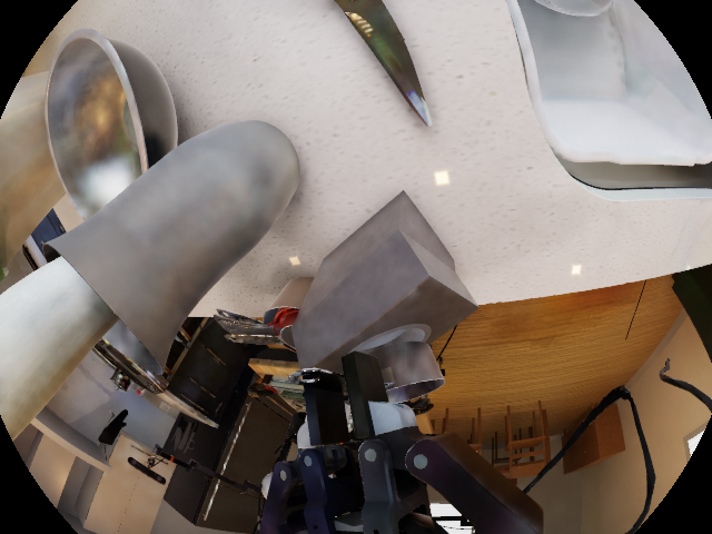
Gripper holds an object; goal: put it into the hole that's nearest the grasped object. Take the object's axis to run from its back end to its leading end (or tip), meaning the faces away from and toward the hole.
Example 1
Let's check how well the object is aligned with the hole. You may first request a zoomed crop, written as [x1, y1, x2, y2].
[280, 280, 430, 430]
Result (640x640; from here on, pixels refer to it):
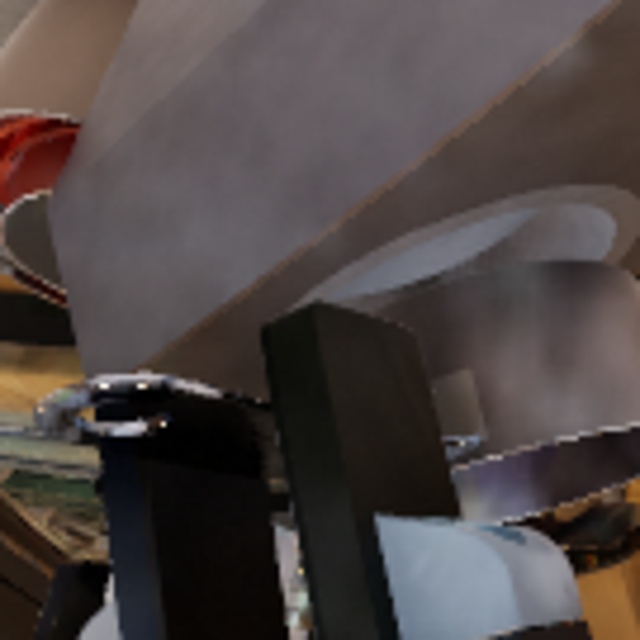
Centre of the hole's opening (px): [457, 300]
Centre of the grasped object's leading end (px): [483, 327]
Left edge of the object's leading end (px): [330, 367]
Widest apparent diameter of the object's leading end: 319 px
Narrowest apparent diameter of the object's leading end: 103 px
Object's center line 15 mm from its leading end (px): [505, 413]
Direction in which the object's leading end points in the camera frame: [-0.17, -0.75, 0.64]
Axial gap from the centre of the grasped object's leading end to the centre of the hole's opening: 5.0 mm
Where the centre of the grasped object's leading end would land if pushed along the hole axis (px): [471, 300]
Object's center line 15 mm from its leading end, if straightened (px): [519, 409]
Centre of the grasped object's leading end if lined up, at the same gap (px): [468, 327]
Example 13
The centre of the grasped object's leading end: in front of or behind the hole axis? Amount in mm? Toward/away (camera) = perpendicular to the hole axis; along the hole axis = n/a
Can't tell exactly from this view: somewhere between 5.0 mm in front and 5.0 mm behind. A closer look or another angle would help.
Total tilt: 9°
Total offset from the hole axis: 3.6 mm
